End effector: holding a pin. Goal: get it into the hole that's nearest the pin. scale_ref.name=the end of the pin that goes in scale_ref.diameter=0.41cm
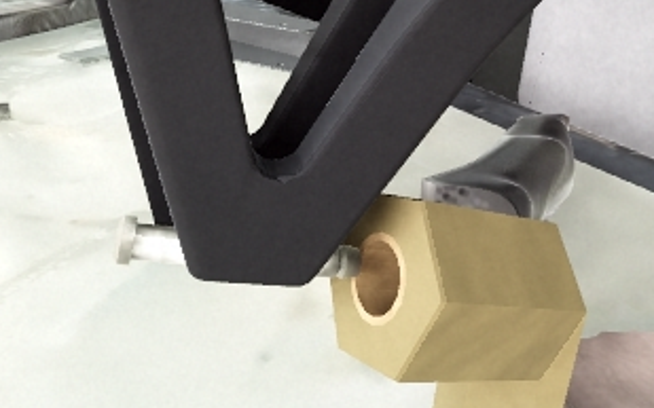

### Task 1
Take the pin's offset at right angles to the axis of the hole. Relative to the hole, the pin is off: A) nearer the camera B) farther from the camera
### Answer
B

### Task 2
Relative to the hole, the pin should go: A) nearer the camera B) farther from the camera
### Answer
A

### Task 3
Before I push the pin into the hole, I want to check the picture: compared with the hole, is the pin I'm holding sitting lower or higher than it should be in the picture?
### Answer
higher

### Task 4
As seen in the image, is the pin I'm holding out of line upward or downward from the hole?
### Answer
upward

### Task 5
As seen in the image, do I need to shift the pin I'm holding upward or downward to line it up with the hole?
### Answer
downward

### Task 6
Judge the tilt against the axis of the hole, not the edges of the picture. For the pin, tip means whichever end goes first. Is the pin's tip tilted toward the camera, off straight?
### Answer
Yes.

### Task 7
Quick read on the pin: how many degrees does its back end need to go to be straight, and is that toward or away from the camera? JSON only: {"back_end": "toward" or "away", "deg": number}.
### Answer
{"back_end": "toward", "deg": 16}
